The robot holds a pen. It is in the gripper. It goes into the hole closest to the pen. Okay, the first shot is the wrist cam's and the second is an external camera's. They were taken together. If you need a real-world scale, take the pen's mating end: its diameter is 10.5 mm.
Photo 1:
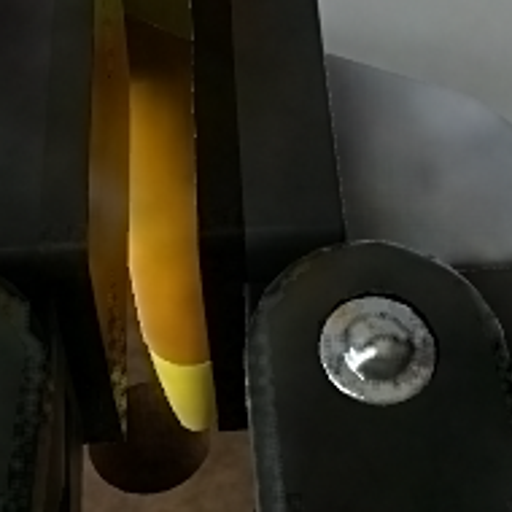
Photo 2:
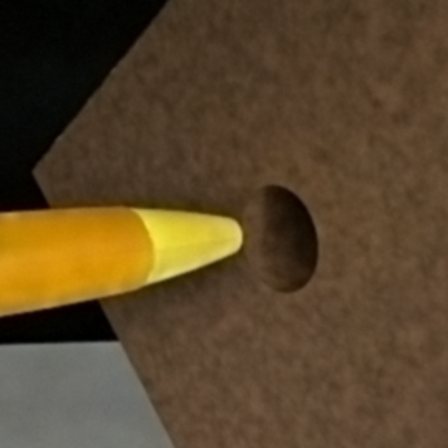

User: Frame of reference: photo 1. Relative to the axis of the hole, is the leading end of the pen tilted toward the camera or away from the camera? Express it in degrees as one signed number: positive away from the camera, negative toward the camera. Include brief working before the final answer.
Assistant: If it were straight, the pen would be seen about 35° from end-on
It's seen about 31° from end-on
Its tail end leans 35 - 31 = 4° toward the camera, so its leading end points away from the camera
=> 4
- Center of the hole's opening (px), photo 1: (150, 435)
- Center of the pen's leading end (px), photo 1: (198, 412)
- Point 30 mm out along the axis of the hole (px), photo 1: (120, 237)
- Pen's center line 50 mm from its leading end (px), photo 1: (169, 69)
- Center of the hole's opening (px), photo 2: (278, 239)
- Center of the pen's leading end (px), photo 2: (231, 235)
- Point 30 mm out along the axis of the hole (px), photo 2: (73, 288)
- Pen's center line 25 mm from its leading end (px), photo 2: (57, 257)
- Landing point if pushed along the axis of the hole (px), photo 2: (248, 231)
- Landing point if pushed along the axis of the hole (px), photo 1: (199, 428)
